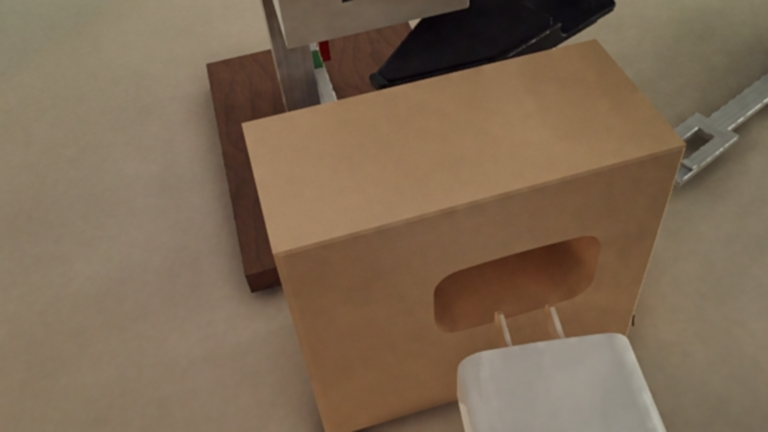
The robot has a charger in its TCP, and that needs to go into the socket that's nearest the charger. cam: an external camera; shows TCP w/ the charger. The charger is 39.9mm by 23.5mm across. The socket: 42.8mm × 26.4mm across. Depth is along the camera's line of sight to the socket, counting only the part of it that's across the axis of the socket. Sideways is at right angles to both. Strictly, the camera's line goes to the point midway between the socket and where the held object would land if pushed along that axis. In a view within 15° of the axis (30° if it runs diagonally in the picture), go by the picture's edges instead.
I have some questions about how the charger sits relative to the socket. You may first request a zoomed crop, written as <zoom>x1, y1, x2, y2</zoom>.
<zoom>380, 92, 720, 432</zoom>
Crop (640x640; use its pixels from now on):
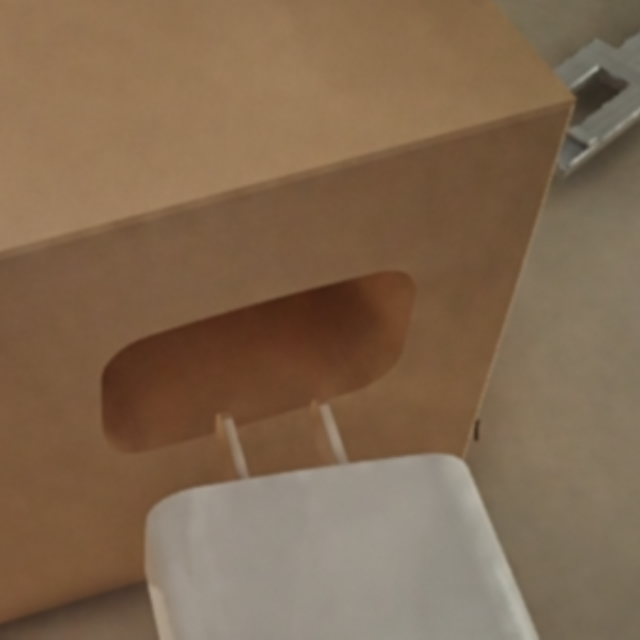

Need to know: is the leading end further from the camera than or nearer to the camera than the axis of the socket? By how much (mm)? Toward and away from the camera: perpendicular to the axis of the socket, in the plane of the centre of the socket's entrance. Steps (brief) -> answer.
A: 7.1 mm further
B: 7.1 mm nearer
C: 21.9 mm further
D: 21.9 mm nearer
Leading end at (268,412), socket at (258,365)
Gap along the axis ≈ 2.8 mm
Pushed straight in, it lands at (260,395)
Its miss has a component of 28.4 px further from the camera
Scale that way ≈ 4.02 px/mm
Offset = 28.4 / 4.02 = 7.1 mm
Final answer: A

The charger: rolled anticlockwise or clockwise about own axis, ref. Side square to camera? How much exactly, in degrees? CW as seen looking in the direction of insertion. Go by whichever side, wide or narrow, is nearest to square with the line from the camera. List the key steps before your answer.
Across its leading end, its midline runs from (215,419) to (321,404)
Square to the camera, that would run from (216,426) to (320,397)
So it's rolled about 14° clockwise
Final answer: Clockwise, 14°

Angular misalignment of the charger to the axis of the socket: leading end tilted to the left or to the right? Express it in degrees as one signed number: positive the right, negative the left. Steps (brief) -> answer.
Leading end at (268,412)
30 mm back along its center line: (333,620)
If it were straight, that would be at (369,611)
The difference has a component of 36.3 px to the left
At about 8.52 px/mm, that's 36.3 / 8.52 = 4.3 mm
Its rear end leans asin(4.3 / 30) = 8° that way, so its leading end points to the right
Final answer: 8

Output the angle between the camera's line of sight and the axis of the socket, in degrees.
58°

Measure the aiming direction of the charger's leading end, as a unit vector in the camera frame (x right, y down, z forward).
[-0.13, -0.73, 0.67]

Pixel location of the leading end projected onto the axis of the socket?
(266,381)
